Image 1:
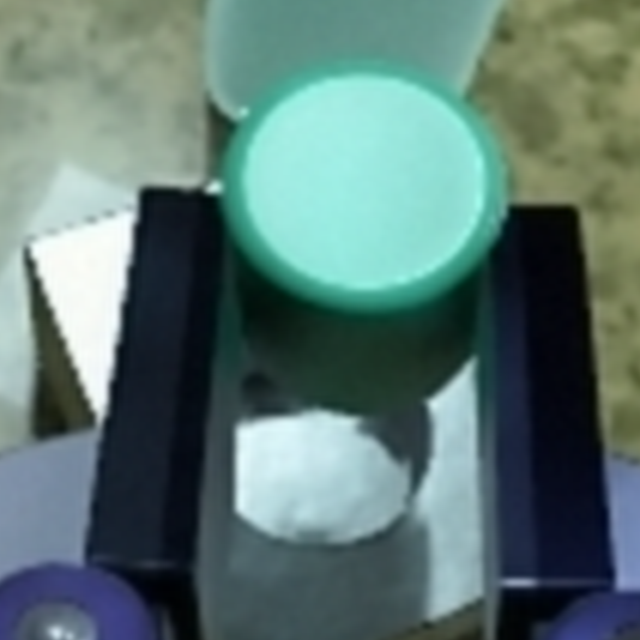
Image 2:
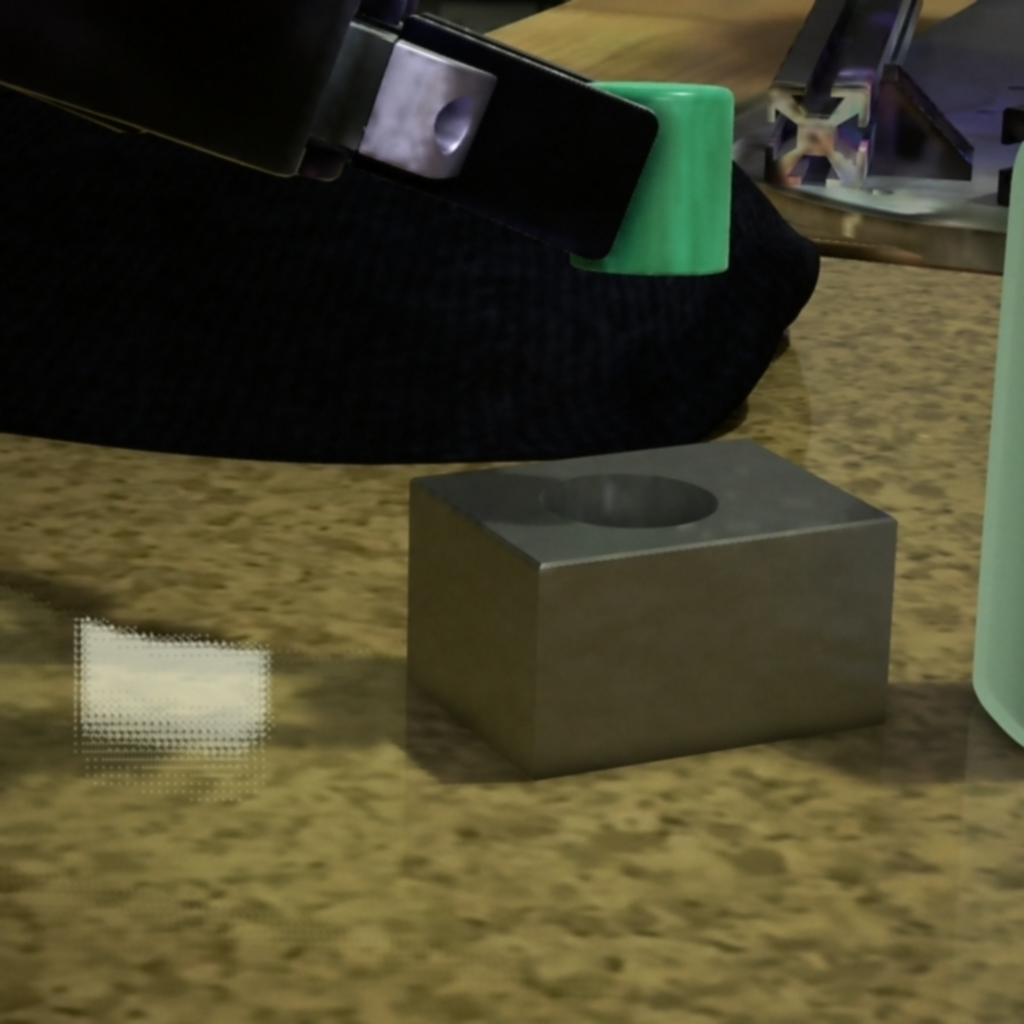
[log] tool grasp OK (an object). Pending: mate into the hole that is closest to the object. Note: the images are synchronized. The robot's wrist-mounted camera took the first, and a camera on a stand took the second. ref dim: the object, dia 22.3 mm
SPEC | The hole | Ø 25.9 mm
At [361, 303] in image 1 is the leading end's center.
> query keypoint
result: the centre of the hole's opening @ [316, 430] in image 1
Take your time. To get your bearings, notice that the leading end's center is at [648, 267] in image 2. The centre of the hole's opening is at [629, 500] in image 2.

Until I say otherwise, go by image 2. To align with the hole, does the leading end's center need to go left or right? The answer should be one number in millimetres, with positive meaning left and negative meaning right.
2

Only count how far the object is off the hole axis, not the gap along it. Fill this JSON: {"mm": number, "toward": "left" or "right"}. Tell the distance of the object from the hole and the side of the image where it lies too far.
{"mm": 2, "toward": "right"}

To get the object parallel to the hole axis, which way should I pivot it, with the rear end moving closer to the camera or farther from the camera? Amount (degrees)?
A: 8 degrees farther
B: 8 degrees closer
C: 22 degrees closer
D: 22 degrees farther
B

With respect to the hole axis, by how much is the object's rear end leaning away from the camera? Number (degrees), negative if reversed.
8
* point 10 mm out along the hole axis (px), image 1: [327, 402]
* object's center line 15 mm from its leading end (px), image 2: [652, 161]
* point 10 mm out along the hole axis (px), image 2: [631, 434]
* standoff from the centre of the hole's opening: 35 mm
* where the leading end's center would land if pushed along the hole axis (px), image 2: [640, 500]
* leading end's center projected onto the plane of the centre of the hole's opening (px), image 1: [316, 416]
